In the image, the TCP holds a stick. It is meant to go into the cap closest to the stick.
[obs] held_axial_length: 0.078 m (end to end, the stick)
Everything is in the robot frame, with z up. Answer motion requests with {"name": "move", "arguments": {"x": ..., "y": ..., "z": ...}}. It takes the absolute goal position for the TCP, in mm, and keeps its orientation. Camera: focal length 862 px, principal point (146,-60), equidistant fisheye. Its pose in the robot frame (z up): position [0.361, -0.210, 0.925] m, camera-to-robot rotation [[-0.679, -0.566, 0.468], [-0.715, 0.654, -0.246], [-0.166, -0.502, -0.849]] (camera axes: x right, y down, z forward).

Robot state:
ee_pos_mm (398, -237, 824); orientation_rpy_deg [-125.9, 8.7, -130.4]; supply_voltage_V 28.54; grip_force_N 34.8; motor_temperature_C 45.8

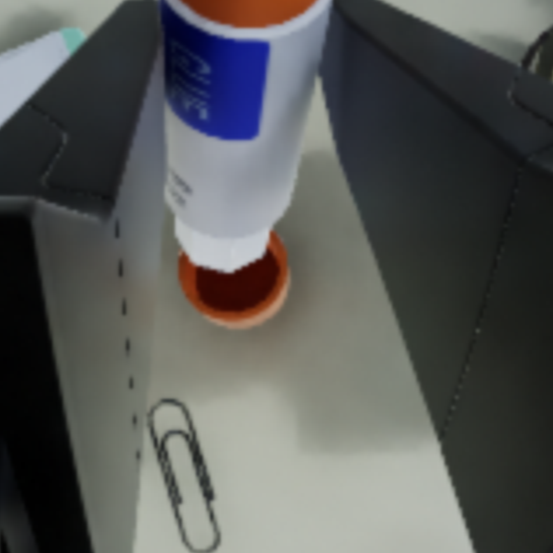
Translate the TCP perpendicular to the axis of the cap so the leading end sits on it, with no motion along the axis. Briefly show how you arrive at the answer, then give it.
Now at (398, -237, 824)
Move by (-3, 3, 0)
x: 398 - 3 = 395
y: -237 + 3 = -234
z: 824 + 0 = 824
Final answer: {"name": "move", "arguments": {"x": 395, "y": -234, "z": 824}}

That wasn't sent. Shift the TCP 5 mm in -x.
{"name": "move", "arguments": {"x": 393, "y": -237, "z": 824}}
